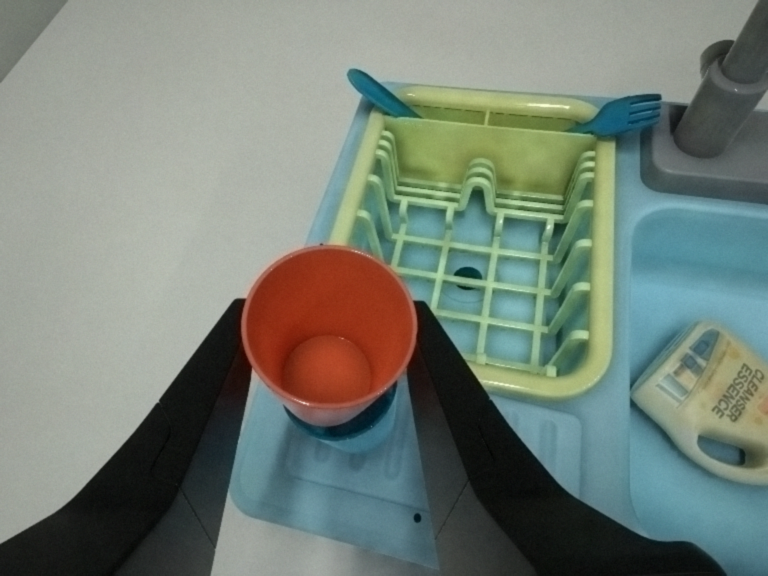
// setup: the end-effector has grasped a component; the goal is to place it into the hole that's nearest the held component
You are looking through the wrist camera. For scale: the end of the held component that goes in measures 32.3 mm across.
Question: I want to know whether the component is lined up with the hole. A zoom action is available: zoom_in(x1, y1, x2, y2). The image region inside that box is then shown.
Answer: zoom_in(170, 240, 460, 530)
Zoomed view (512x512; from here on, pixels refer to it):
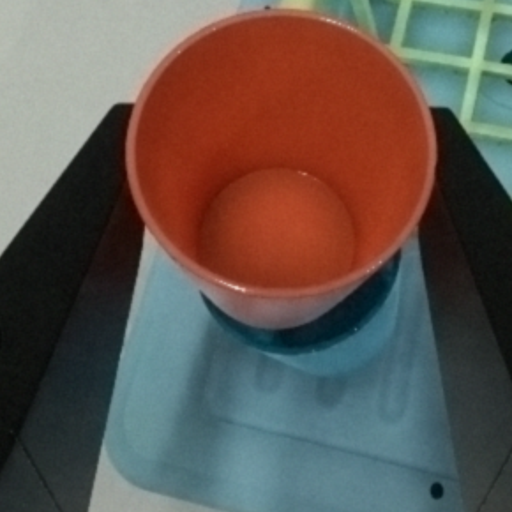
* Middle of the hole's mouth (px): (296, 246)
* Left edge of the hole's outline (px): (200, 249)
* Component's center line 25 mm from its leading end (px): (280, 205)
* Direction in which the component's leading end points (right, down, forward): [-0.12, 0.42, 0.90]
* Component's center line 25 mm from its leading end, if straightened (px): (245, 197)
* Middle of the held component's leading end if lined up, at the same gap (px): (289, 234)
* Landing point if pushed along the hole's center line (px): (285, 257)
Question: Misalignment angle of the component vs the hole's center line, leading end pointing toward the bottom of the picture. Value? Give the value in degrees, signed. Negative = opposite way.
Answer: -3
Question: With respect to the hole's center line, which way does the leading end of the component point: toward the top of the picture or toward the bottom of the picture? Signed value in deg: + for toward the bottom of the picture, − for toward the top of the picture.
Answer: -3
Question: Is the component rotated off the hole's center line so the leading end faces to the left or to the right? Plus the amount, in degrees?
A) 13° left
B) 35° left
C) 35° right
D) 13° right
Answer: A
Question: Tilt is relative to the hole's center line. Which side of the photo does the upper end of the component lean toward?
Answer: The right.
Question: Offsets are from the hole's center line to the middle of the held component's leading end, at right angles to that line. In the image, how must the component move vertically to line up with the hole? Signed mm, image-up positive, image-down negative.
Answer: +2.1 mm
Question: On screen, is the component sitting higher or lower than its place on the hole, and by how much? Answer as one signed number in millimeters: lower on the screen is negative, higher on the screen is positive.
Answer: -2.1 mm
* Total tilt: 13°
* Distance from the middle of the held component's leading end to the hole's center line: 3.0 mm
